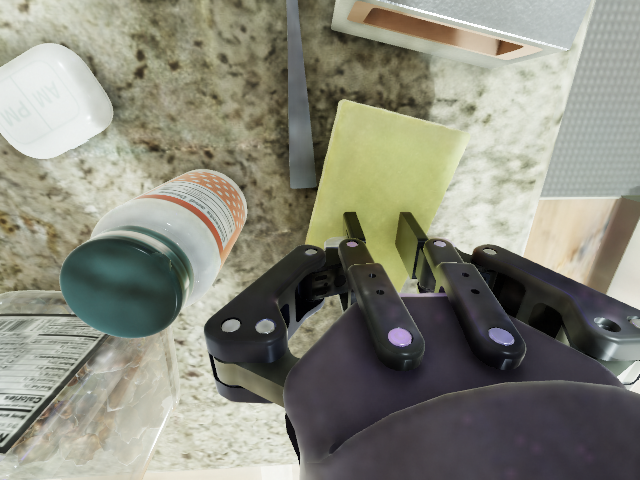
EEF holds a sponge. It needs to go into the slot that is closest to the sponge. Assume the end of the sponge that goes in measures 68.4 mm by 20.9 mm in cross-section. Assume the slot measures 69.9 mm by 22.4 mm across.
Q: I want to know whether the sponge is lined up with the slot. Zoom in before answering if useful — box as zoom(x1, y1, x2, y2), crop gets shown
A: zoom(190, 0, 580, 390)
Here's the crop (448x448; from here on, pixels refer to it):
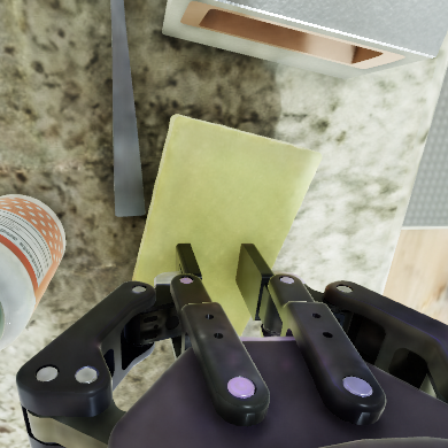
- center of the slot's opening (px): (288,39)
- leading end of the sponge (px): (247,132)
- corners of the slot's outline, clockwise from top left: (210,7), (387,53), (351,64), (198,25)
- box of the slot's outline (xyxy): [198, 7, 387, 64]
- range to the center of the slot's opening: 17.4 cm
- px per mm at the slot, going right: 2.6
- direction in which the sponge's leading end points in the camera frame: [0.23, -0.86, -0.46]
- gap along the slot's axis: 35.5 mm
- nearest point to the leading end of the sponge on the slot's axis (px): (260,134)
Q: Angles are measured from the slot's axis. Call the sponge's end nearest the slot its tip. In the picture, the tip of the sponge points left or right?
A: right
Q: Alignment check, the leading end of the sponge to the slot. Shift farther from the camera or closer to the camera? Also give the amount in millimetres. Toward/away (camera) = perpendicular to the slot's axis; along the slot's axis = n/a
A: closer, 4.6 mm
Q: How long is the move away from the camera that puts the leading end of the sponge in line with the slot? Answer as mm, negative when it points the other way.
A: -4.6
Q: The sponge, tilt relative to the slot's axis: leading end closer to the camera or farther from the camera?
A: closer
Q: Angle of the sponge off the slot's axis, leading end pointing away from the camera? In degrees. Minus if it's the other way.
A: -5
